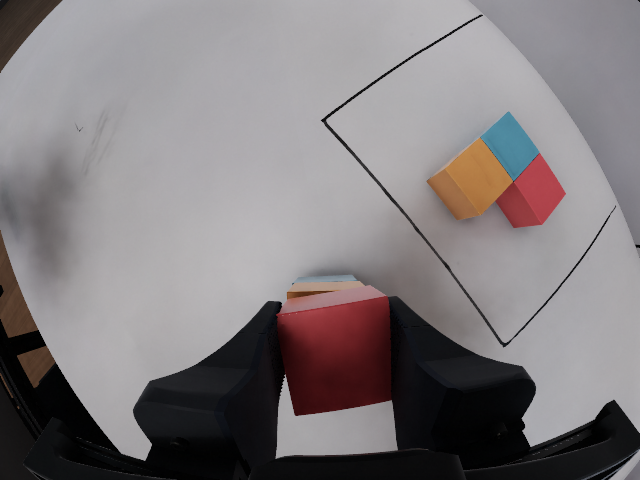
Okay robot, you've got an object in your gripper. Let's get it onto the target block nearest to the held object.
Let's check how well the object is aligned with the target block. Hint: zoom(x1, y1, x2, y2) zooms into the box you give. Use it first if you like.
zoom(230, 230, 420, 420)
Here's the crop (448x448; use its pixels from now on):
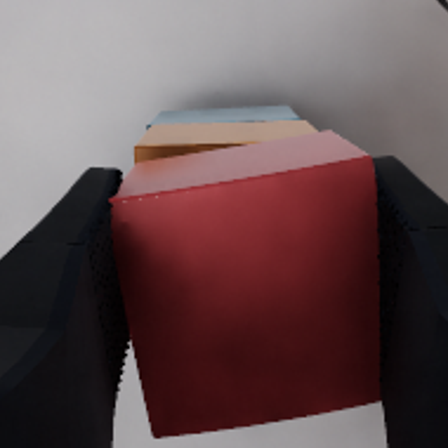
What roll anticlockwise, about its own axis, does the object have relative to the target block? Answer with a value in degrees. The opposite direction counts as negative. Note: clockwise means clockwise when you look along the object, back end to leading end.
8
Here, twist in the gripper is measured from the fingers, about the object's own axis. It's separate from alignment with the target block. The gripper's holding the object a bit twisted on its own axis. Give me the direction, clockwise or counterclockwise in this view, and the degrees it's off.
Counterclockwise, 8°
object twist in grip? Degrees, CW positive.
-8°
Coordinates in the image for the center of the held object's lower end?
(249, 242)
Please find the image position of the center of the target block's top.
(233, 237)
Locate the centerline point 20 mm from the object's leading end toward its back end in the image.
(254, 271)
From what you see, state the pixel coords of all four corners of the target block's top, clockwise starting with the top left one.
(131, 144), (329, 138), (330, 322), (140, 328)
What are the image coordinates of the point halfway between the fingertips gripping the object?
(243, 199)
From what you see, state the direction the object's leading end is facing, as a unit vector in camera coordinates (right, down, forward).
[0.01, 0.05, 1.00]
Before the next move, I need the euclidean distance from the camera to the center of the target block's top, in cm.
14.9 cm
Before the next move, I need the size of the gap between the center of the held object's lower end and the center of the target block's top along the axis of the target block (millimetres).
2.9 mm
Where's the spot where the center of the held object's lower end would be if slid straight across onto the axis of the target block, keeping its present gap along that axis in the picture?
(233, 241)
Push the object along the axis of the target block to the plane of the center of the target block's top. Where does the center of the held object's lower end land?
(249, 238)
